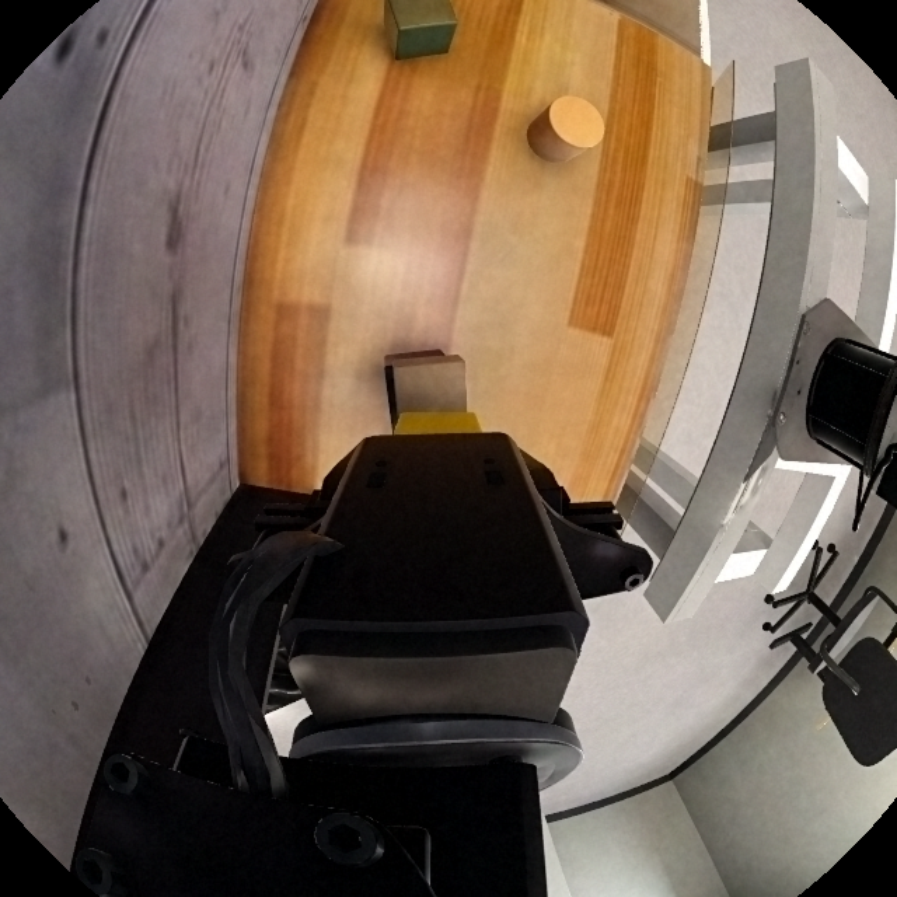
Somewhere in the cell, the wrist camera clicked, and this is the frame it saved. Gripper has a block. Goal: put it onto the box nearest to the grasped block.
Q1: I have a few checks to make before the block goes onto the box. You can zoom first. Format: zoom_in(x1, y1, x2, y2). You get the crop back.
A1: zoom_in(240, 260, 510, 530)
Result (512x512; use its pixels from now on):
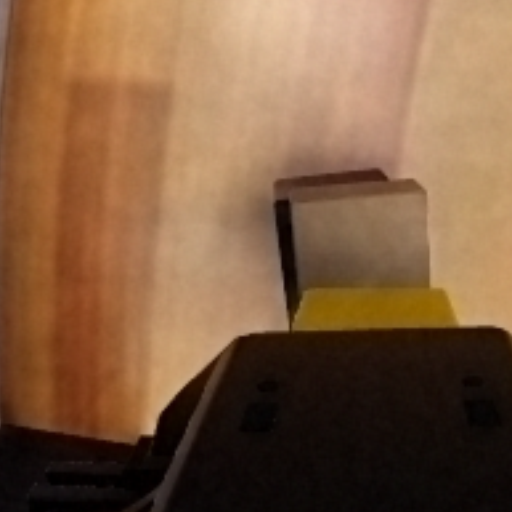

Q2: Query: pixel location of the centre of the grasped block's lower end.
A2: (376, 359)

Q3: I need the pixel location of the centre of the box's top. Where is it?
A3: (367, 331)

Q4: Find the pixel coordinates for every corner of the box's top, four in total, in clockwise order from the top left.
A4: (288, 202), (428, 190), (435, 442), (315, 457)

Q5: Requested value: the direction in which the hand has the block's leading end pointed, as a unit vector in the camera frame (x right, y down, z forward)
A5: [-0.03, -0.31, 0.95]

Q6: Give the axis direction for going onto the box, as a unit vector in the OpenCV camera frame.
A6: [-0.15, -0.40, 0.90]

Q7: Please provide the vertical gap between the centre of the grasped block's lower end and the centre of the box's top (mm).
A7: 15 mm

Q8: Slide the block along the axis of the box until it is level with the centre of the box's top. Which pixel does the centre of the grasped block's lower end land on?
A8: (367, 332)

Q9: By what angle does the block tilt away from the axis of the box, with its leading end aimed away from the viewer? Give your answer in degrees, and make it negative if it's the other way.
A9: 7.4

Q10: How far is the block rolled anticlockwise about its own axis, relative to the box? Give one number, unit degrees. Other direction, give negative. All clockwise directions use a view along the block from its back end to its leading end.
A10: -3.5

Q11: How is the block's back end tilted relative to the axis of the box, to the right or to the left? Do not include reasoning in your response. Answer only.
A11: left

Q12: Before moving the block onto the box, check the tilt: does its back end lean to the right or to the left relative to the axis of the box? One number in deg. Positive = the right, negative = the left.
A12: -5.3

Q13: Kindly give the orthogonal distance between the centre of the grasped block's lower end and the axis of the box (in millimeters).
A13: 0 mm
